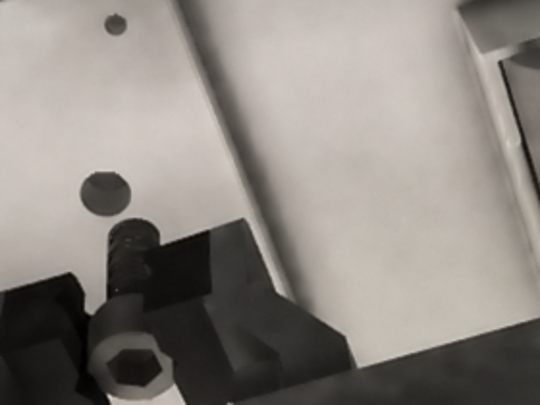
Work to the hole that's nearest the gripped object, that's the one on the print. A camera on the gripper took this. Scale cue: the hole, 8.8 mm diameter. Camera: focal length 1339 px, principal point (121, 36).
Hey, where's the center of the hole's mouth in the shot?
(105, 194)
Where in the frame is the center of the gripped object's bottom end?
(133, 237)
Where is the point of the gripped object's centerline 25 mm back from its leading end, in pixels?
(134, 350)
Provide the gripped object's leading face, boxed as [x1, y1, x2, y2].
[107, 216, 160, 258]
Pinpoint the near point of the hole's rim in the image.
(107, 171)
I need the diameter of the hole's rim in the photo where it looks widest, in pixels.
51 px
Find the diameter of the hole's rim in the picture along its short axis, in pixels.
44 px
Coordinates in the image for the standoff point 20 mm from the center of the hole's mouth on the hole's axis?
(98, 254)
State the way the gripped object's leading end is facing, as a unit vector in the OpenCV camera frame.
[0.00, -0.49, 0.87]
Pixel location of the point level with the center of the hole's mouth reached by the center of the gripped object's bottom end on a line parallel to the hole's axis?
(140, 154)
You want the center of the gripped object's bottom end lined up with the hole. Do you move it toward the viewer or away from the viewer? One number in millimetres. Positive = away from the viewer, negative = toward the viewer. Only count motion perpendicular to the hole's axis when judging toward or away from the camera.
8.4
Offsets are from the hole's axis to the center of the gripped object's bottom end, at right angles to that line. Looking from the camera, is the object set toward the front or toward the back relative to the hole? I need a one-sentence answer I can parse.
It is set toward the front.
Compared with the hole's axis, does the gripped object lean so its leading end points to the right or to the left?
Left
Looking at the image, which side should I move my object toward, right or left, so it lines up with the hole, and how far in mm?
Left, 5.3 mm
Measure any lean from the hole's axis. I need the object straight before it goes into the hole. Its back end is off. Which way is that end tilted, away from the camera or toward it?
Away from the camera.
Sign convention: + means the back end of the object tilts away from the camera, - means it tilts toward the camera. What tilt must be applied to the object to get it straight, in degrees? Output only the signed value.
-7.0
